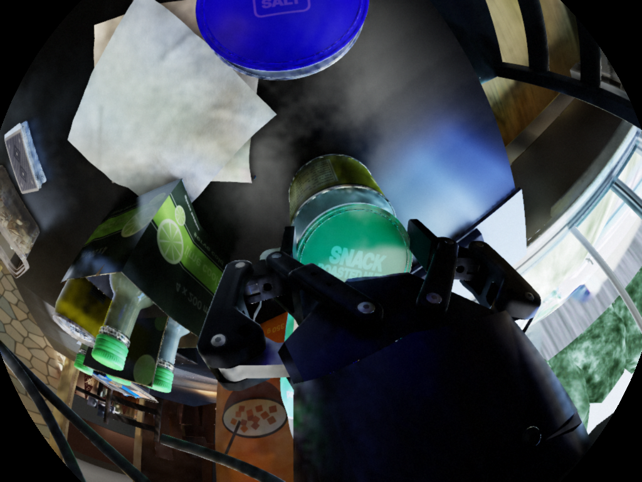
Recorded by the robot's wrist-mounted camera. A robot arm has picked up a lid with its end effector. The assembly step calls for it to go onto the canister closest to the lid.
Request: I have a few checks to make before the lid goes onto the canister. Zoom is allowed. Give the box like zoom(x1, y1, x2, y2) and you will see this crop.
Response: zoom(210, 60, 460, 310)
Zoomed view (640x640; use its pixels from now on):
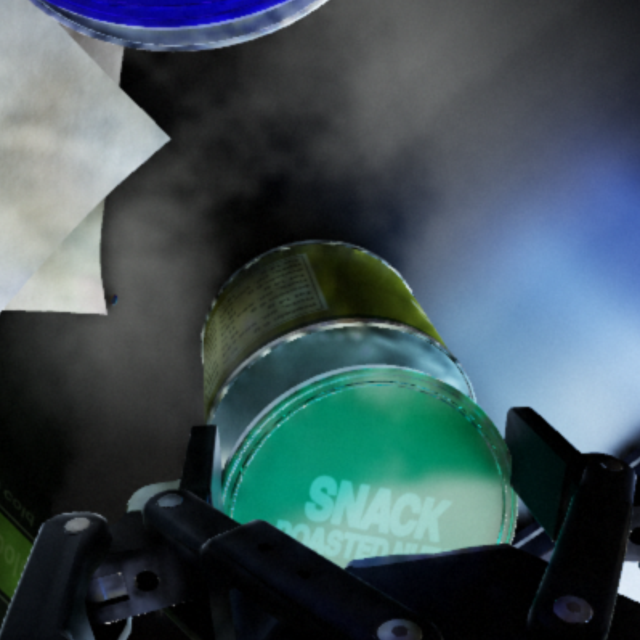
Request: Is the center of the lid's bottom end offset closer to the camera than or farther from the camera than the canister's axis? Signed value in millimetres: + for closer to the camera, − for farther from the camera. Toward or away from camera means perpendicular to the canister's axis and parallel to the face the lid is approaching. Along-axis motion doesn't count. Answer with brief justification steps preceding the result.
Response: Leading end at [370, 520], canister at [345, 447]
Gap along the axis ≈ 24.9 mm
Pushed straight on, it lands at [352, 461]
Its miss has a component of 15.3 px farther from the camera
Scale that way ≈ 2.4 px/mm
Offset = 15.3 / 2.4 = 6.4 mm
=> -6.4
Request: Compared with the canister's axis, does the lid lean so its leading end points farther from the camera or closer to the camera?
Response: farther
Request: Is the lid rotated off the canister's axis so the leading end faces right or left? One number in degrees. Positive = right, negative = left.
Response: -7
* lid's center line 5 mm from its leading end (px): [374, 527]
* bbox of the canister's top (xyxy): [202, 322, 478, 541]
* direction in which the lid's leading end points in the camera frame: [-0.10, -0.28, 0.96]
